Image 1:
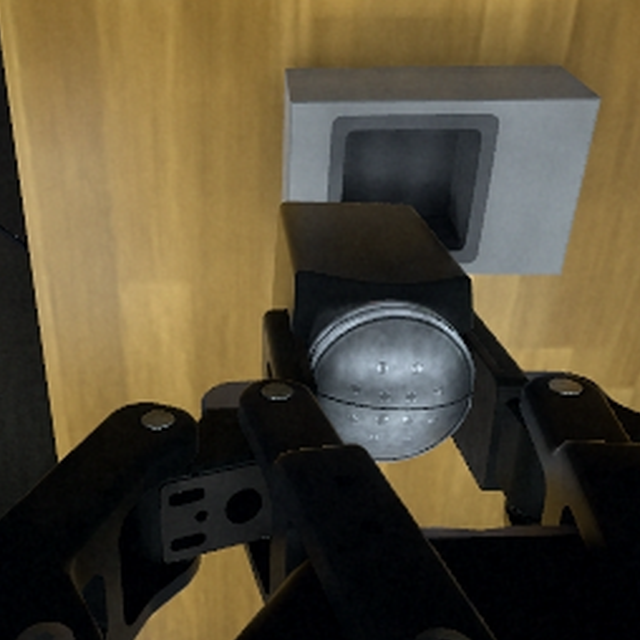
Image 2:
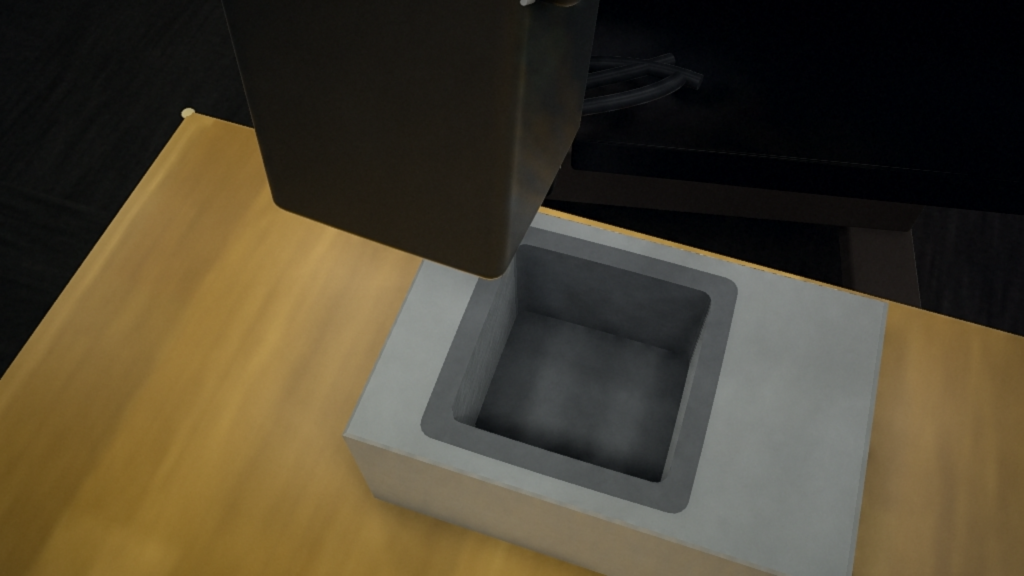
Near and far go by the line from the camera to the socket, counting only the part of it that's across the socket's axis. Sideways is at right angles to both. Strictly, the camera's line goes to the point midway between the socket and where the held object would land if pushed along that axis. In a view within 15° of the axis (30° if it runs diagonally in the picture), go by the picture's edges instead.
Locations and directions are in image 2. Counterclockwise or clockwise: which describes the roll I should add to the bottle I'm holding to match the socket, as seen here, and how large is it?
Counterclockwise, 3°.

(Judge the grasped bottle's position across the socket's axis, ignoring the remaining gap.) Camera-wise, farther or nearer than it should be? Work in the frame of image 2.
Farther

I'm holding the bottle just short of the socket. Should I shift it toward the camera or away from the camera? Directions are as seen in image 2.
I should shift it toward the camera.

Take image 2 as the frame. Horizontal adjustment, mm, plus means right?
23 mm

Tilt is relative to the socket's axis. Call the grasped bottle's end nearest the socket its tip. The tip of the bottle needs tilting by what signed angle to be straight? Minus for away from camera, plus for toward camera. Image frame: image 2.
-6°

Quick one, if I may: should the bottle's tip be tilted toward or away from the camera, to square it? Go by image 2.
Away

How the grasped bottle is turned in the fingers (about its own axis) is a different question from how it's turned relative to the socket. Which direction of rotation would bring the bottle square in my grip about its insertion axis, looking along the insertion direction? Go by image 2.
Counterclockwise

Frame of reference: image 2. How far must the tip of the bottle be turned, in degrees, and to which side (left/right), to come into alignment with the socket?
4 degrees, right

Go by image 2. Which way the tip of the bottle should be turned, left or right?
It should be turned to the right.
